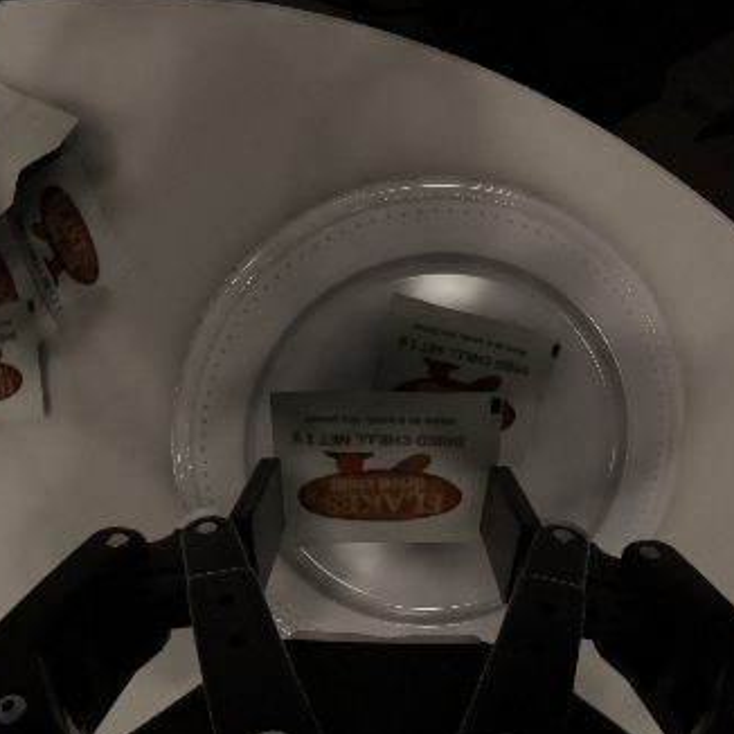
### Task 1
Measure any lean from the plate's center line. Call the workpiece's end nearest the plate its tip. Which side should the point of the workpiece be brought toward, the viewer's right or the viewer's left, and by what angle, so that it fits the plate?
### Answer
The viewer's left, 4.4°
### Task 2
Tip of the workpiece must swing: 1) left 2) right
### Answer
1
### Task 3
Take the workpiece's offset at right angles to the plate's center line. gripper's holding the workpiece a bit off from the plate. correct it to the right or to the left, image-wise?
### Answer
to the right
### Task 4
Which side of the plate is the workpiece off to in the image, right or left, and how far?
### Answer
Left, 19 mm
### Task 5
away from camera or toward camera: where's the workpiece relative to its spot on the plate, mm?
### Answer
toward camera, 15 mm
